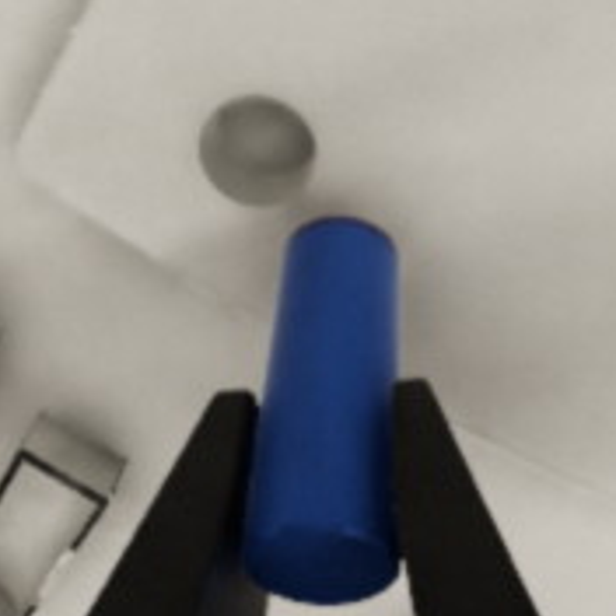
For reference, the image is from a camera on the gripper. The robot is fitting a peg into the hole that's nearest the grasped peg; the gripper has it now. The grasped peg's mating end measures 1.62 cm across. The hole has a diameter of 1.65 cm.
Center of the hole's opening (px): (256,152)
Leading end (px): (341,259)
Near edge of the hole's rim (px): (273,98)
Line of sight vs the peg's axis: 40°
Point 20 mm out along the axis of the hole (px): (229,204)
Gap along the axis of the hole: 6.9 mm
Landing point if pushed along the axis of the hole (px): (344,239)
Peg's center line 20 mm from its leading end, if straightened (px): (327,329)

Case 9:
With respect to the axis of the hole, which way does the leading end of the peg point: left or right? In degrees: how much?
6° left

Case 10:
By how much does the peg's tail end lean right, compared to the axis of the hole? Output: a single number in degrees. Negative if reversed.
+6

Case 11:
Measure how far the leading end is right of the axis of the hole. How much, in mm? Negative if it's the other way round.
+15.9

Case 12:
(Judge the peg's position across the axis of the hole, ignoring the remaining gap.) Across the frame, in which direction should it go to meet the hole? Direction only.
left

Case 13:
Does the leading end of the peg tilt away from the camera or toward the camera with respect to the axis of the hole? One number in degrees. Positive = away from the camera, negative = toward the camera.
-14

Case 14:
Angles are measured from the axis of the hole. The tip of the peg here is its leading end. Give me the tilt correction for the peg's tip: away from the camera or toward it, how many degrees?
Away from the camera, 14°

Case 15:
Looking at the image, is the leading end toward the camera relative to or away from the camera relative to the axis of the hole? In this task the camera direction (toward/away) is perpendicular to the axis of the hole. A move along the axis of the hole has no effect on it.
Away

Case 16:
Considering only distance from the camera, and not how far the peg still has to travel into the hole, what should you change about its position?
Move it closer to the camera
